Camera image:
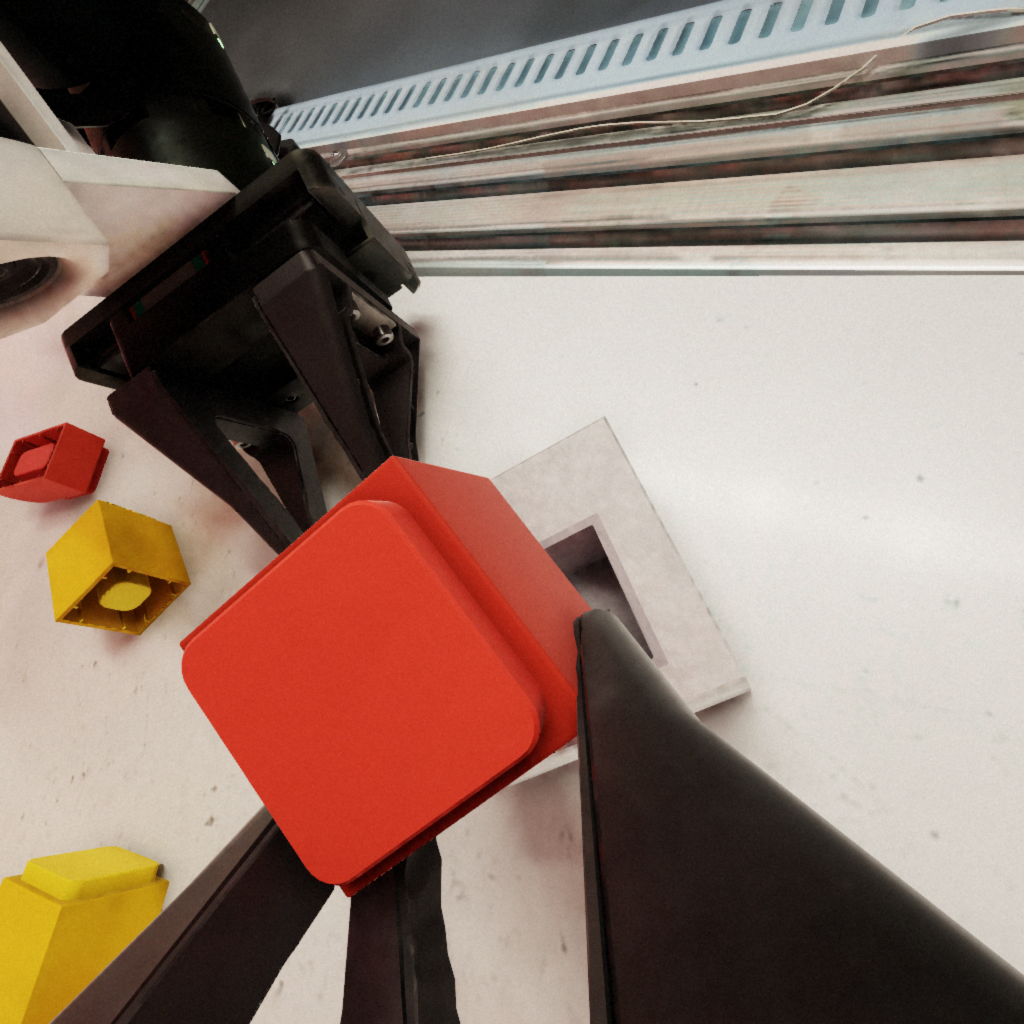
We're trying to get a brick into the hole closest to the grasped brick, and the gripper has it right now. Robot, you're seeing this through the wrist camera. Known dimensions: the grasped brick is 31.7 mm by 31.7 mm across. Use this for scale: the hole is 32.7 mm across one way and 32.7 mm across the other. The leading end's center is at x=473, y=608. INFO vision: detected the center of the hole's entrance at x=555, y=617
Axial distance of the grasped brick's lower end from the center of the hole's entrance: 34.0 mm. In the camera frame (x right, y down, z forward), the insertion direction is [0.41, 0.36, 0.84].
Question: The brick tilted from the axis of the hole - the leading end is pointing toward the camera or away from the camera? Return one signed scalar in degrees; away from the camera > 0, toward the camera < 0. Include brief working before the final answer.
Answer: Leading end at x=473, y=608
30 mm back along its center line: x=402, y=657
If it were straight, that would be at x=358, y=557
The difference has a component of 69.5 px toward the camera
At about 6.61 px/mm, that's 69.5 / 6.61 = 10.5 mm
Its tail end leans asin(10.5 / 30) = 20° that way, so its leading end points away from the camera
So: 20

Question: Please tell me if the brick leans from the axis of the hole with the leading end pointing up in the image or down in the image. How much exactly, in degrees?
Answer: up, 15 degrees

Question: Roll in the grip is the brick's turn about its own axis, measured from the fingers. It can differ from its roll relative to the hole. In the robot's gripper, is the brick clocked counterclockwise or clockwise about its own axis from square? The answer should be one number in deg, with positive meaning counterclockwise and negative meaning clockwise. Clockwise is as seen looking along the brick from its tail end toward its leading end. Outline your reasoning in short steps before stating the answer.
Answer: Across its leading end, its midline runs from x=418, y=534 to x=531, y=685
Square in the fingers, that would run from x=434, y=524 to x=514, y=695
So it's rolled about 13° counterclockwise
So: 13

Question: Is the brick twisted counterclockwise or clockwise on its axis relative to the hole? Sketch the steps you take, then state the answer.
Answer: Across its leading end, its midline runs from x=418, y=534 to x=531, y=685
Matched to the hole, that would run from x=433, y=524 to x=515, y=695
So it's rolled about 12° counterclockwise
So: counterclockwise

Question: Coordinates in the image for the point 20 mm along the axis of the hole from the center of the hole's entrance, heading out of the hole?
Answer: x=519, y=597

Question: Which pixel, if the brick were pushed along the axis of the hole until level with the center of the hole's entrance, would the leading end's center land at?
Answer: x=545, y=639

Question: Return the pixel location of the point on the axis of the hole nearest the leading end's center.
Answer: x=487, y=579
